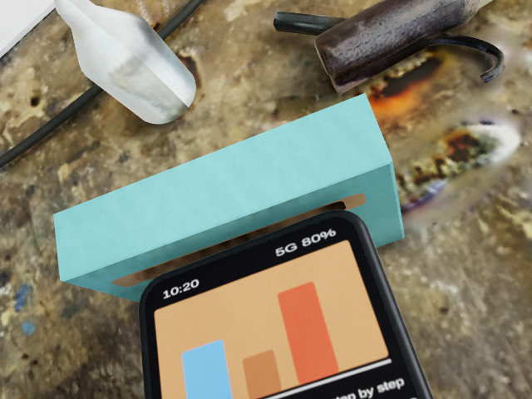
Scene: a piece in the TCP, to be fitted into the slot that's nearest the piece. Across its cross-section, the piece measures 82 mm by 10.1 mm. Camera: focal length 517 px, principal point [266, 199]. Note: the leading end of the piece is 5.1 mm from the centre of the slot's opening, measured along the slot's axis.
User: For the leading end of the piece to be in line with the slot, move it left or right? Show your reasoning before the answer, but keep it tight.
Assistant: Leading end at [245, 247], slot at [235, 243]
Gap along the axis ≈ 5.1 mm
Pushed straight in, it lands at [242, 233]
Its miss has a component of 8.7 px right
Scale that way ≈ 2.83 px/mm
Offset = 8.7 / 2.83 = 3.1 mm
Final answer: left
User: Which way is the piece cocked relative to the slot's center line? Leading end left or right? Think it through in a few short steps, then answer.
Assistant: Leading end at [245, 247]
30 mm back along its center line: [263, 329]
If it were straight, that would be at [267, 333]
The difference has a component of 3.1 px left
At about 3.18 px/mm, that's 3.1 / 3.18 = 1.0 mm
Its tail end leans asin(1.0 / 30) = 2° that way, so its leading end points right
Final answer: right
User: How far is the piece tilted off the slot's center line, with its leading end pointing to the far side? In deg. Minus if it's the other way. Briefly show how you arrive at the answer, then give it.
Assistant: Leading end at [245, 247]
30 mm back along its center line: [263, 329]
If it were straight, that would be at [267, 333]
The difference has a component of 3.1 px to the near side
At about 0.52 px/mm, that's 3.1 / 0.52 = 6.0 mm
Its tail end leans asin(6.0 / 30) = 12° that way, so its leading end points to the far side
Final answer: +12
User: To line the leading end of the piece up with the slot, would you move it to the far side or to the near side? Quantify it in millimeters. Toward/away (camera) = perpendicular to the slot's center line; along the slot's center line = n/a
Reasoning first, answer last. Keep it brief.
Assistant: Leading end at [245, 247], slot at [235, 243]
Gap along the axis ≈ 5.1 mm
Pushed straight in, it lands at [242, 233]
Its miss has a component of 7.4 px to the near side
Scale that way ≈ 0.95 px/mm
Offset = 7.4 / 0.95 = 7.8 mm
Final answer: far side, 7.8 mm
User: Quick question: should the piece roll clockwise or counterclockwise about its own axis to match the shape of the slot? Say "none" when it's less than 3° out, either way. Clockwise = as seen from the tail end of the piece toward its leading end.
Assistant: none
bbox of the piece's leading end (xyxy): [150, 206, 344, 284]
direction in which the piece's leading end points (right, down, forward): [-0.21, -0.80, 0.57]
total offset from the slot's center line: 8.4 mm
